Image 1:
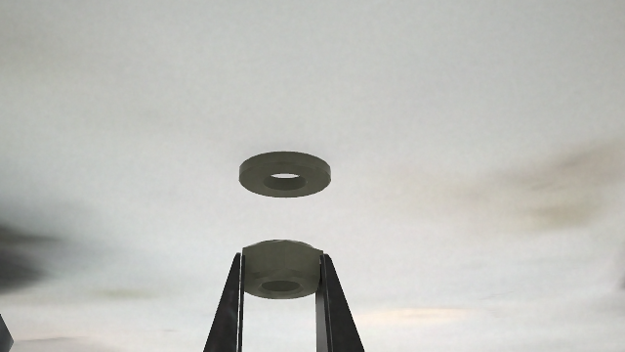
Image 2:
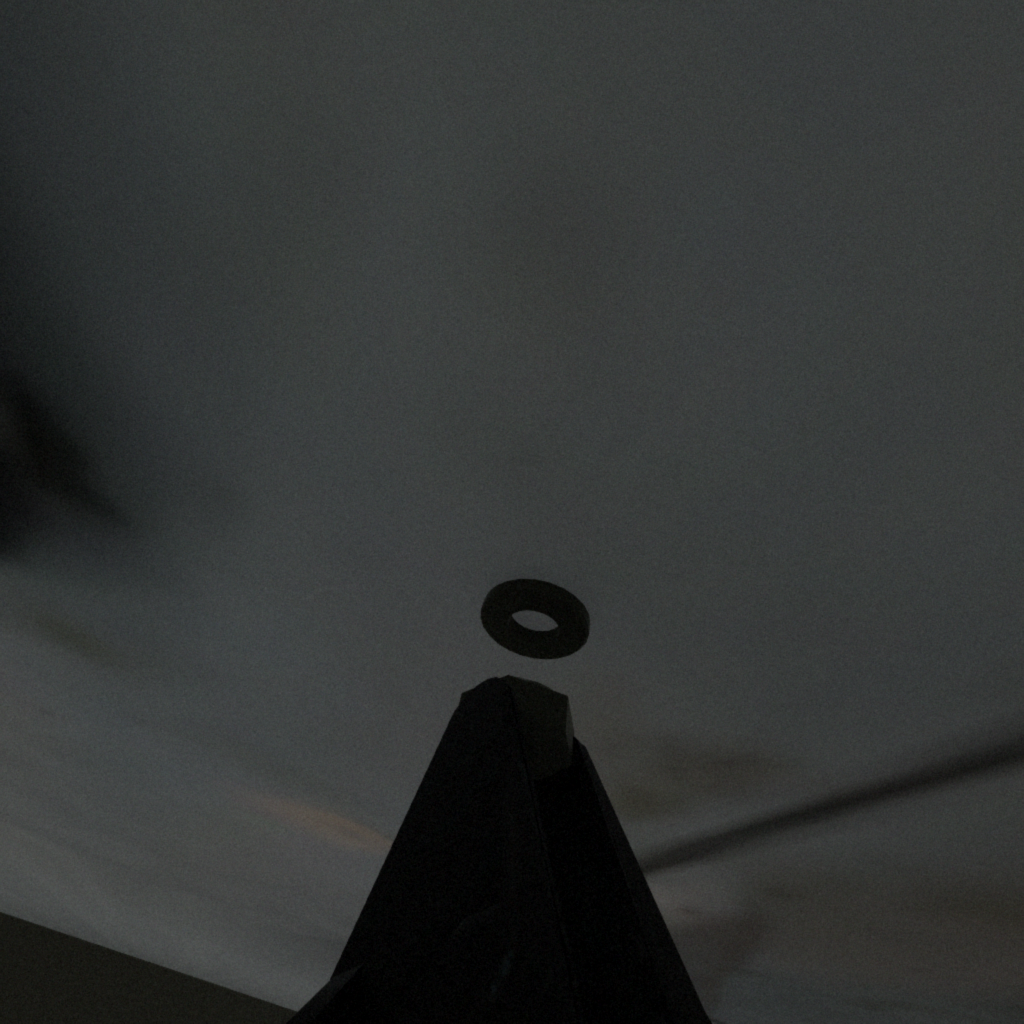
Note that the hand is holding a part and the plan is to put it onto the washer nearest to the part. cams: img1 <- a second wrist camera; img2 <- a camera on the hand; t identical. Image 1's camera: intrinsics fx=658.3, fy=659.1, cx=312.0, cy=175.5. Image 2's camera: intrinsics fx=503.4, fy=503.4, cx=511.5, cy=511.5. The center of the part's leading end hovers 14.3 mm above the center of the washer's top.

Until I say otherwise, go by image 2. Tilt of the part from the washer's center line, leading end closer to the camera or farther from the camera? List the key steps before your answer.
If it were straight, the part would be seen about 62° from end-on
It's seen about 58° from end-on
Its back end leans 62 - 58 = 4° closer to the camera, so its leading end points farther from the camera
=> Farther
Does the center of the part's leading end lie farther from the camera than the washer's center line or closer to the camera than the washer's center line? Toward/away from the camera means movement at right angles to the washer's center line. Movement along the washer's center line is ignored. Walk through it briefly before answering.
Image 2: leading end at (519, 706), washer at (533, 627)
Image 1: leading end at (281, 253), washer at (284, 182)
Let g be the gap along the axis, d the offset away from image 2's camera, and s the offset to the right in image 2
s ≈ 0.5 mm
In image 2 it looks 10.6 mm out along the axis: 0.81 g + 0.59 d = 10.6
In image 1 it looks -0.6 mm across the axis (right is positive): 0.62 d + 0.79 s = -0.6
Solving: g = 14.3 mm, d = -1.6 mm
=> Closer
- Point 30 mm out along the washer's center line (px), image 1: (283, 344)
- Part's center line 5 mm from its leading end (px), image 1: (280, 280)
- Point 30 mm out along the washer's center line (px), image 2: (486, 840)
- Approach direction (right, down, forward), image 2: [0.21, -0.63, 0.74]
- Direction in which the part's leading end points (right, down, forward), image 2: [0.14, -0.59, 0.80]
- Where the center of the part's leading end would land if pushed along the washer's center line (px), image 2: (537, 622)
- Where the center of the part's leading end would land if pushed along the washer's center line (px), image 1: (281, 179)
